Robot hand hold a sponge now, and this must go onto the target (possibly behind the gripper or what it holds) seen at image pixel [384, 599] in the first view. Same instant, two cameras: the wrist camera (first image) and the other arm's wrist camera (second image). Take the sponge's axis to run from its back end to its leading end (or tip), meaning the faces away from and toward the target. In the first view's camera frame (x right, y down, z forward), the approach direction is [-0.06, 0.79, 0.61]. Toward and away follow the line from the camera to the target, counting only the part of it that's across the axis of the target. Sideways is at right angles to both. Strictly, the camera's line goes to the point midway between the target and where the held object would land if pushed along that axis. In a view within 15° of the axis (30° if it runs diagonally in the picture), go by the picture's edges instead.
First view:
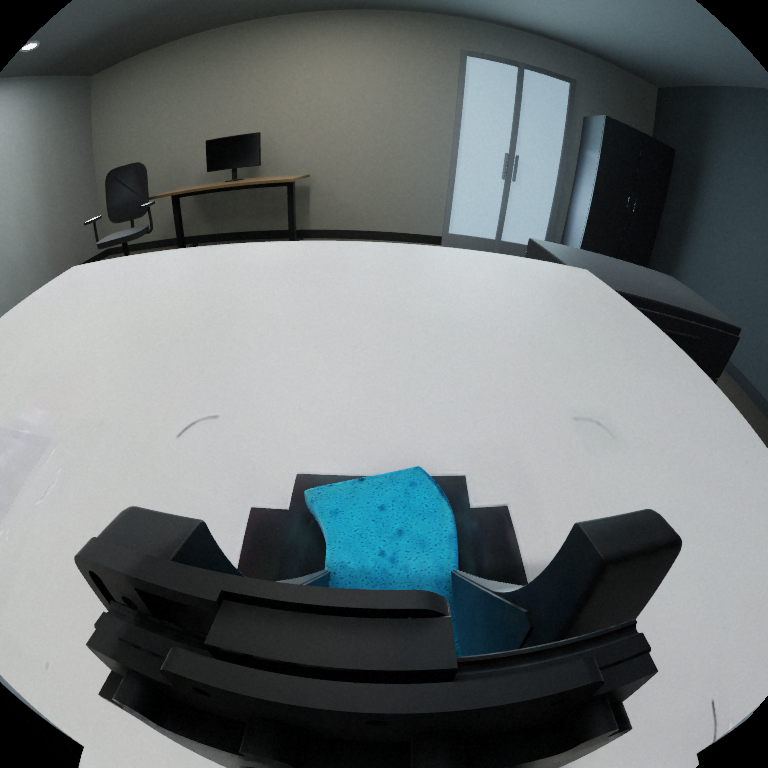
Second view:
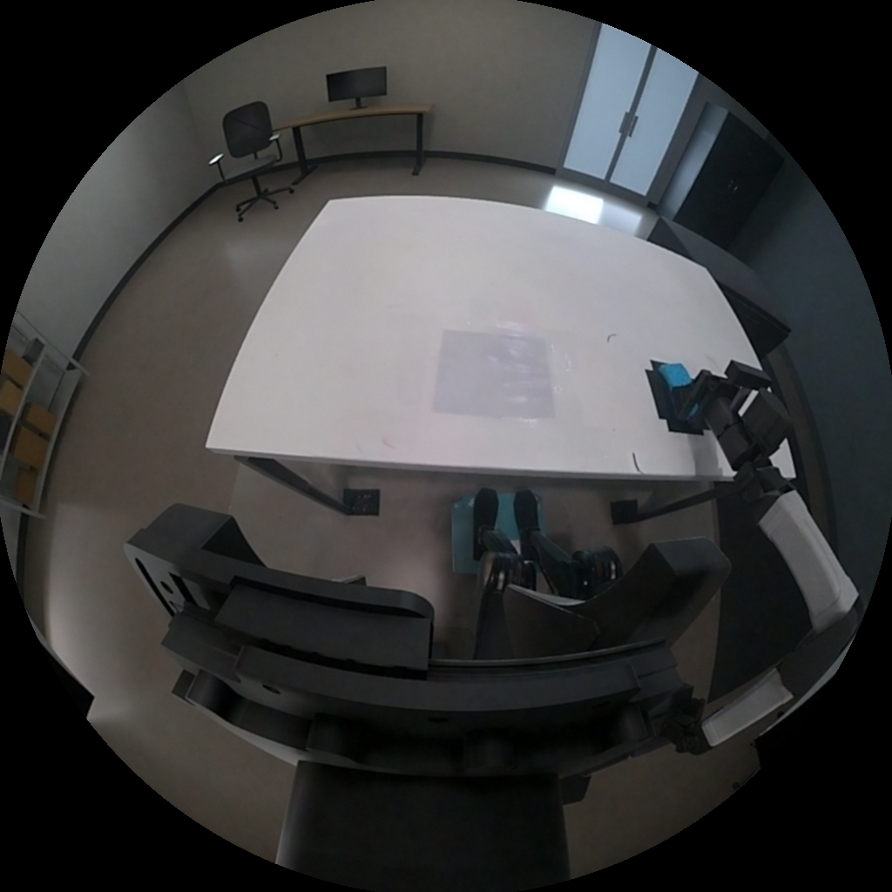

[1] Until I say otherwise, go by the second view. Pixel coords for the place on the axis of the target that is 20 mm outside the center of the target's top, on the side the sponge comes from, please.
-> (685, 391)
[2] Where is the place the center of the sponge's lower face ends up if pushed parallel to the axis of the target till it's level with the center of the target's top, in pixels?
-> (678, 393)
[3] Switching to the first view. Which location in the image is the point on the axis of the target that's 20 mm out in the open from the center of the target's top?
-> (387, 587)
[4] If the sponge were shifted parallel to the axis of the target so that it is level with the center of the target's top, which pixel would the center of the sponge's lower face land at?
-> (388, 583)
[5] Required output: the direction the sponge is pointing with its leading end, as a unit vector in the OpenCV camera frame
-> [-0.07, 0.79, 0.61]
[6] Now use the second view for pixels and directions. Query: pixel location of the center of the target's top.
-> (679, 396)
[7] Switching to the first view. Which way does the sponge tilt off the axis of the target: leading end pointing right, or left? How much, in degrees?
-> 0 deg
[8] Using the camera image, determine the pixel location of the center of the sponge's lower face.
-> (388, 582)
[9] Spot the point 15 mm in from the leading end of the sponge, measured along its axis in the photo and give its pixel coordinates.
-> (391, 572)
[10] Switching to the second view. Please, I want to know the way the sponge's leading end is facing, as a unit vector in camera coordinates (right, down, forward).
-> [-0.06, 0.36, 0.93]
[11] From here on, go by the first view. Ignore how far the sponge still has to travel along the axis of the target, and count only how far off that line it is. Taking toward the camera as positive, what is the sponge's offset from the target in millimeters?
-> -8.5 mm
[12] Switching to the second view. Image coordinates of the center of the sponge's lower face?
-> (679, 392)
